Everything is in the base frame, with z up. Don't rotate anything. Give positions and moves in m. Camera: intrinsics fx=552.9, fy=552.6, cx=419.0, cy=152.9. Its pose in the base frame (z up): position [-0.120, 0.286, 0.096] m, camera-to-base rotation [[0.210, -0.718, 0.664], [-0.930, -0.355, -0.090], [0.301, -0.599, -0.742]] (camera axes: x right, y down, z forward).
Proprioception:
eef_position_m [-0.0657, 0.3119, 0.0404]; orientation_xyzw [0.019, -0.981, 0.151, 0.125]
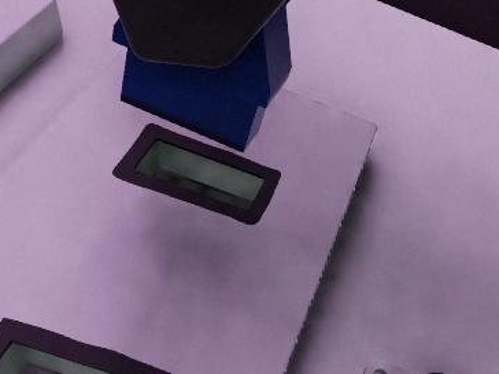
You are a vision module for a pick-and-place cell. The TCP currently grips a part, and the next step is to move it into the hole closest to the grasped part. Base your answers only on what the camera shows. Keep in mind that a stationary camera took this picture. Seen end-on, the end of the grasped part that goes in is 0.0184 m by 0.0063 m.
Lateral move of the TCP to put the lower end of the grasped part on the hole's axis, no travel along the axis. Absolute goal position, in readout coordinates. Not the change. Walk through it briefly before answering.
Now at [-0.0657, 0.3119, 0.0404]
Move by [-0.0003, -0.0016, 0.0000]
x: -0.0657 - 0.0003 = -0.0660
y: 0.3119 - 0.0016 = 0.3103
z: 0.0404 + 0.0000 = 0.0404
Answer: [-0.0660, 0.3103, 0.0404]
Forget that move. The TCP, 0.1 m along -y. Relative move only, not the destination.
[0.0000, -0.1000, 0.0000]
